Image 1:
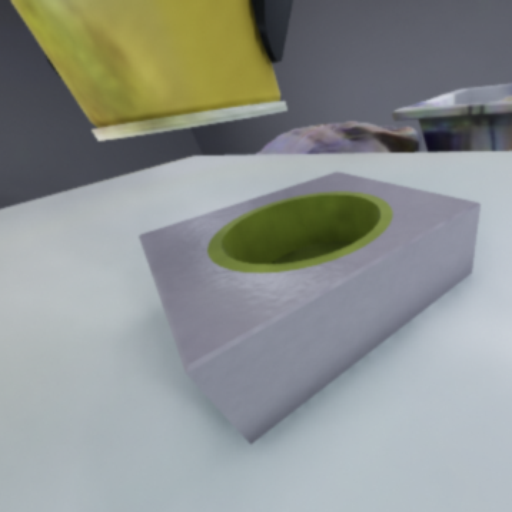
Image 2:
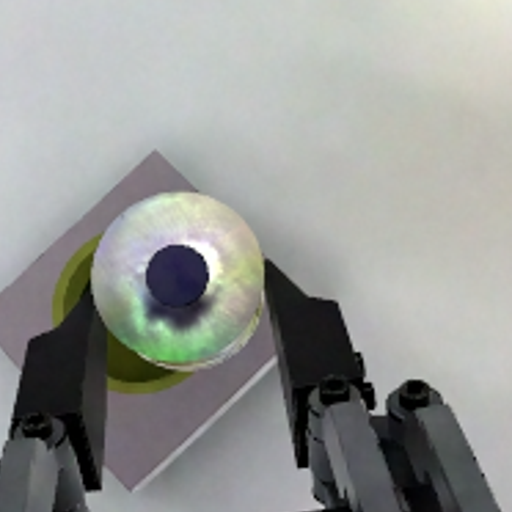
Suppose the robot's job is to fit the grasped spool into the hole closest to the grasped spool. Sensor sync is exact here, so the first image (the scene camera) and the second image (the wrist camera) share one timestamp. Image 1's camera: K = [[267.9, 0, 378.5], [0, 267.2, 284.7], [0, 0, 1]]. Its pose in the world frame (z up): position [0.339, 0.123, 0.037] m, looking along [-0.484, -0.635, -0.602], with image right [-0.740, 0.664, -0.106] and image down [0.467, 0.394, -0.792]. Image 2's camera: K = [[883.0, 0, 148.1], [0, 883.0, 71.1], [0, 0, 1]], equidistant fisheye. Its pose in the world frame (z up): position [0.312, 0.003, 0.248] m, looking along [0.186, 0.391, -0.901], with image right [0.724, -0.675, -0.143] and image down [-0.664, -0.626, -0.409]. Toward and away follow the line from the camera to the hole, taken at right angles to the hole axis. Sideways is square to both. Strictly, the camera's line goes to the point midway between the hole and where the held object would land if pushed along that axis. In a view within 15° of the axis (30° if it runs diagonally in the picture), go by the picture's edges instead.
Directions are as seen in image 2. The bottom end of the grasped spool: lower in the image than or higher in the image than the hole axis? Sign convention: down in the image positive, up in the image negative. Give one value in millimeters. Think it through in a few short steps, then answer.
Leading end at (187, 295), hole at (137, 307)
Gap along the axis ≈ 24.5 mm
Pushed straight in, it lands at (196, 310)
Its miss has a component of 4.1 px down in the image
Scale that way ≈ 3.58 px/mm
Offset = 4.1 / 3.58 = 1.1 mm
=> +1.1
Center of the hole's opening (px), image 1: (303, 221)
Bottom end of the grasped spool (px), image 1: (203, 124)
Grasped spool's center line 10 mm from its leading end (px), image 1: (177, 66)
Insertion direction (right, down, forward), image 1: [0.11, 0.79, 0.60]
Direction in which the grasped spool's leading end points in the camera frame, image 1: [0.13, 0.80, 0.59]
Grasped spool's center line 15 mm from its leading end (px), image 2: (182, 285)
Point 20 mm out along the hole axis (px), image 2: (124, 295)
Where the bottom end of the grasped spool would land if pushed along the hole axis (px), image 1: (247, 225)
